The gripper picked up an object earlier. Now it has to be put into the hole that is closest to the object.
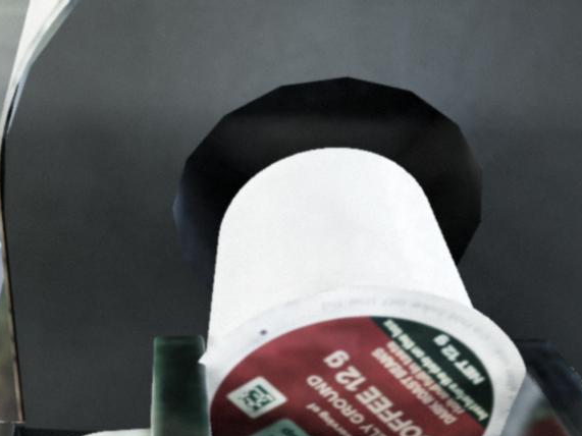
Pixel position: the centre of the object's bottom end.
(322, 229)
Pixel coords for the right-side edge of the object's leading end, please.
(427, 214)
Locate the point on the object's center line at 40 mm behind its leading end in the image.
(345, 395)
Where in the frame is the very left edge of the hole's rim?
(174, 232)
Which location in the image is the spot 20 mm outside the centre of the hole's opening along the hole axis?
(333, 284)
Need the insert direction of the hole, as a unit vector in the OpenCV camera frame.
[0.05, -0.72, 0.69]
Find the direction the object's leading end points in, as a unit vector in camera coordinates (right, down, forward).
[0.02, -0.72, 0.69]
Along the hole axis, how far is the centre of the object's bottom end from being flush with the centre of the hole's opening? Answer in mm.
10 mm
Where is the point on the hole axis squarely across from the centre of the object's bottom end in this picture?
(329, 247)
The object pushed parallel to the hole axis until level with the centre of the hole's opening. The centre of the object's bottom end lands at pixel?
(319, 195)
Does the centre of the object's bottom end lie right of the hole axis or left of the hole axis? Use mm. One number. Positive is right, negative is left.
-1
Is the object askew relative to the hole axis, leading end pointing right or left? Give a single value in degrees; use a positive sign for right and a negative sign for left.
-1
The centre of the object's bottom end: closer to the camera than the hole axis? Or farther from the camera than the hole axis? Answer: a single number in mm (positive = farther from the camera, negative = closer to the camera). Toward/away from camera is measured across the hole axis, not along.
-4
